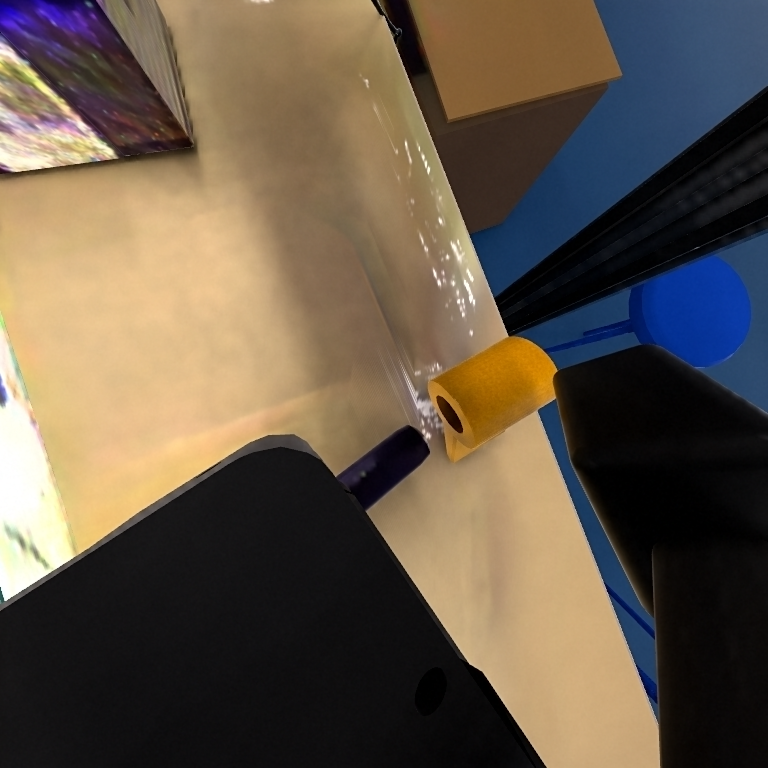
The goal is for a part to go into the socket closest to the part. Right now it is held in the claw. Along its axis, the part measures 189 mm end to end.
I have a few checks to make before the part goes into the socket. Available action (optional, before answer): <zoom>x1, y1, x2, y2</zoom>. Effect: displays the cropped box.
<zoom>360, 360, 520, 520</zoom>
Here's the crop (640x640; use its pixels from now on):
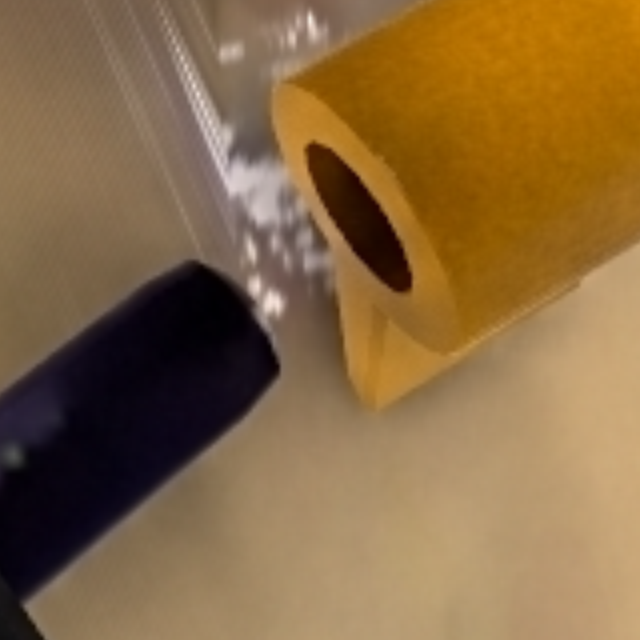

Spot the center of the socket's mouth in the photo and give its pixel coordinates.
(355, 217)

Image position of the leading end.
(244, 308)

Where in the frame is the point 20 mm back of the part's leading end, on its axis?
(130, 396)

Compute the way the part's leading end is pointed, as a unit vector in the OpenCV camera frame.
[0.81, -0.53, 0.27]

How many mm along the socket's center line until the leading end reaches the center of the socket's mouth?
20.0 mm

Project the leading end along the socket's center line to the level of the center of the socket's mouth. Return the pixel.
(365, 237)

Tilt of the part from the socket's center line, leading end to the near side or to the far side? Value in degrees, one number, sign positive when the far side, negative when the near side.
8.4

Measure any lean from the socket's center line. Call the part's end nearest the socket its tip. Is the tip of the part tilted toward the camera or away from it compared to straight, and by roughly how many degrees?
Away from the camera, 8.4°

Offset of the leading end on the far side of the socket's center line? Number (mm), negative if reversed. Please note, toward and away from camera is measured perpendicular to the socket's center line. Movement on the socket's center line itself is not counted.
1.4
